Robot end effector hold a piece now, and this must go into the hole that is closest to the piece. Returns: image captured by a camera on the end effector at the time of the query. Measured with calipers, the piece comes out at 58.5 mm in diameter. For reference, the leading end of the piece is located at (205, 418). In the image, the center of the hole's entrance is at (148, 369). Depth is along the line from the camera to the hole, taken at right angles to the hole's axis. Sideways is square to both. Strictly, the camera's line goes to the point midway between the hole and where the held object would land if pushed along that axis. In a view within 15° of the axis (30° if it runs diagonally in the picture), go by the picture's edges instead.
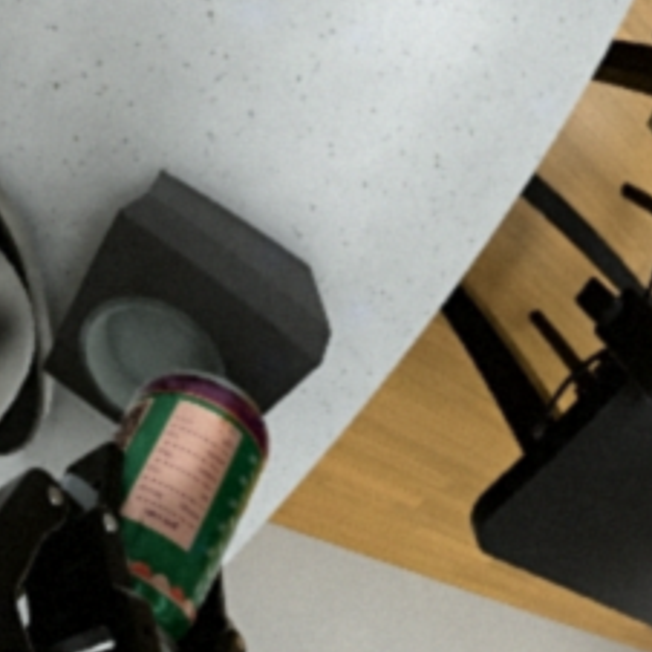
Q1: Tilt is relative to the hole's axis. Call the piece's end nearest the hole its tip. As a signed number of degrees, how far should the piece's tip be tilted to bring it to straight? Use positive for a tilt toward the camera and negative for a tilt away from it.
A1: -7.1°

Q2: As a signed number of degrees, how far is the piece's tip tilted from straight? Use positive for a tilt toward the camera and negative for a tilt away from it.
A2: +7.1°

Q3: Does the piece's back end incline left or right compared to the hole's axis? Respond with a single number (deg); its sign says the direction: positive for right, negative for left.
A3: +3.2

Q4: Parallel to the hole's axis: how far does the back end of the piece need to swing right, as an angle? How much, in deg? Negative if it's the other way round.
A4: -3.2

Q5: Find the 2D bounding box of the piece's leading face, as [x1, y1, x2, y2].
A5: [147, 368, 268, 461]

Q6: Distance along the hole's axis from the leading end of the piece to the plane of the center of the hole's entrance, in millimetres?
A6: 10.2 mm

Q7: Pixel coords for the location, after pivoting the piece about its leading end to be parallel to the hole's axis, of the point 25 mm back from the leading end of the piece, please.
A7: (182, 459)

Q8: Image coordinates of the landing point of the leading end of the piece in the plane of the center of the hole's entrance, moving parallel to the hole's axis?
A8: (214, 403)
